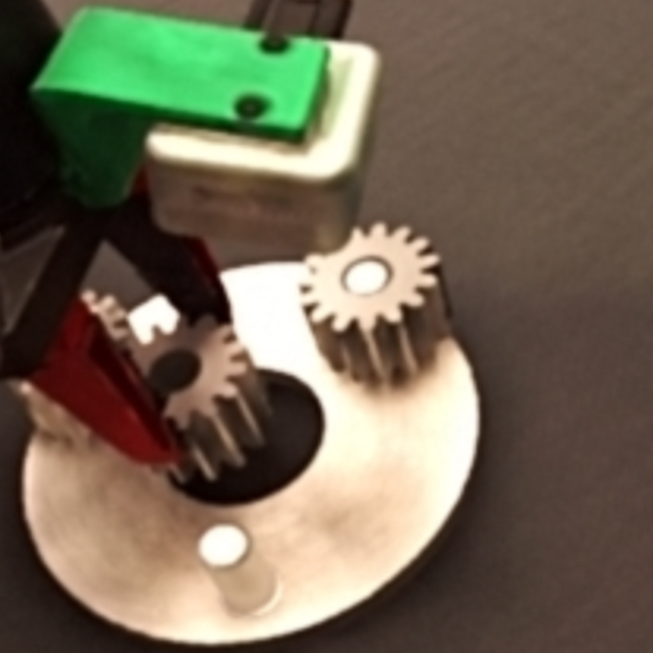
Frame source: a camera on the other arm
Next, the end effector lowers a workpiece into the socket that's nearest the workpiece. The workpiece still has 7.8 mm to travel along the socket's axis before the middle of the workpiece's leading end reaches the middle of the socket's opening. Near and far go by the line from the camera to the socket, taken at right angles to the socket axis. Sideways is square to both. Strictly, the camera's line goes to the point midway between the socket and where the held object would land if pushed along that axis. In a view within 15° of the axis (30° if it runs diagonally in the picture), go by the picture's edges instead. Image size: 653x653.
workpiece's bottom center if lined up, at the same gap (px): x=233, y=418
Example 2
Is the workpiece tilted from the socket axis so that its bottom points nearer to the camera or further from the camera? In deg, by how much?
further, 0.8°
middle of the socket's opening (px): x=241, y=433
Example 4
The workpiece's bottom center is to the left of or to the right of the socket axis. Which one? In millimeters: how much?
left, 8 mm
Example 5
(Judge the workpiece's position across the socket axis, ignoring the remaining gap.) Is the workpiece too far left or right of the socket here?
left
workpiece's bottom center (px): x=203, y=422
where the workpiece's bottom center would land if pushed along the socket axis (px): x=211, y=437
